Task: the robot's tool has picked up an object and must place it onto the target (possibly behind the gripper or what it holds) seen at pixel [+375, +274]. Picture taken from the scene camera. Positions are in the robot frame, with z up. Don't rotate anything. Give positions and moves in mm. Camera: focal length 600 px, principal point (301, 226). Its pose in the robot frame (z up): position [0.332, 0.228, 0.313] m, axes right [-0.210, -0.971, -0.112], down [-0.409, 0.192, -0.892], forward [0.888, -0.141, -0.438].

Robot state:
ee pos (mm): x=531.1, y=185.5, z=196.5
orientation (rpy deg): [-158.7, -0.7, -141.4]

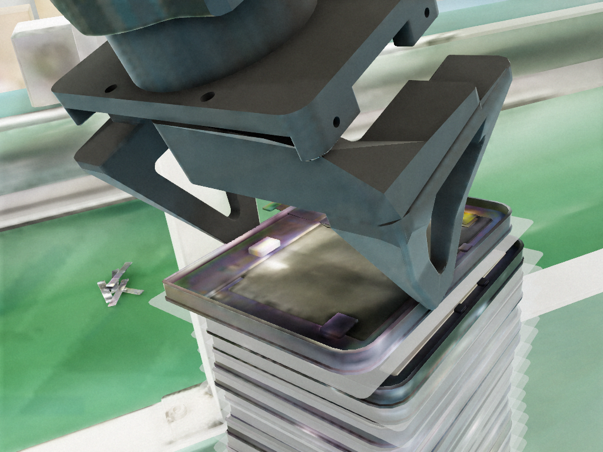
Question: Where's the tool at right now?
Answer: x=531.1, y=185.5, z=196.5
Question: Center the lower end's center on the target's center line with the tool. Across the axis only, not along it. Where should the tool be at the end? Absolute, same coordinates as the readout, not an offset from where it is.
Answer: x=539.5, y=173.4, z=196.5
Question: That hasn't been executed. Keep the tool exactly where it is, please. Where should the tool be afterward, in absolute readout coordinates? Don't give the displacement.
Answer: x=531.1, y=185.5, z=196.5
